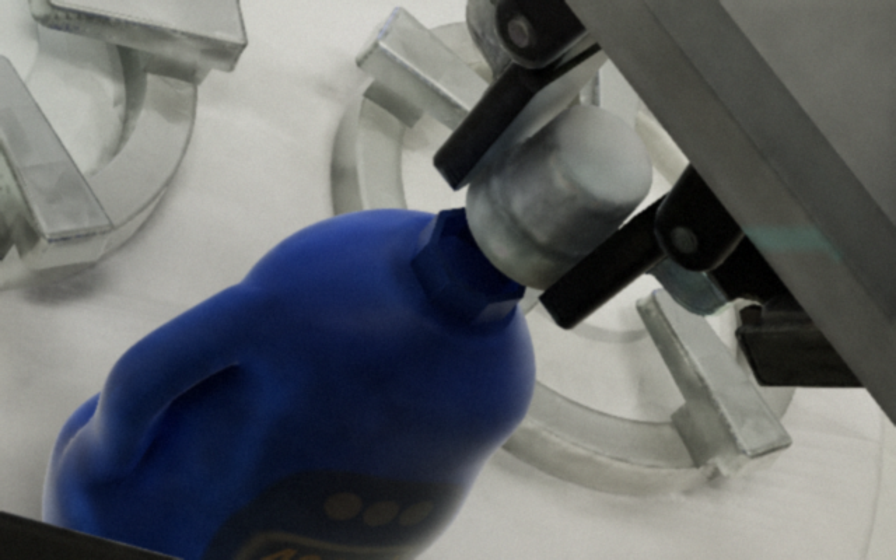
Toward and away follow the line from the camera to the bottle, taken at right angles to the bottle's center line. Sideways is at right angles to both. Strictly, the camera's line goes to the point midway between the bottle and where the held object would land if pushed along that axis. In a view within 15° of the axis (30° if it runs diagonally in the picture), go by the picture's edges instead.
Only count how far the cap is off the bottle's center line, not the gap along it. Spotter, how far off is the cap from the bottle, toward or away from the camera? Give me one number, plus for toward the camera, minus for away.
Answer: -6.7 mm

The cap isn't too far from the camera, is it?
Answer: Yes, it is.

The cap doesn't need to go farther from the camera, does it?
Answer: No, it doesn't.

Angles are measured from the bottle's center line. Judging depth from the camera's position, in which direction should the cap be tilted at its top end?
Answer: Away from the camera's position

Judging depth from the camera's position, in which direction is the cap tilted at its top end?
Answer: Toward the camera's position

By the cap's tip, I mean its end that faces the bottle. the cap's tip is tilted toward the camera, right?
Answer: no

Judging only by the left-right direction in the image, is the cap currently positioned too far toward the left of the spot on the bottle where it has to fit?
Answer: No
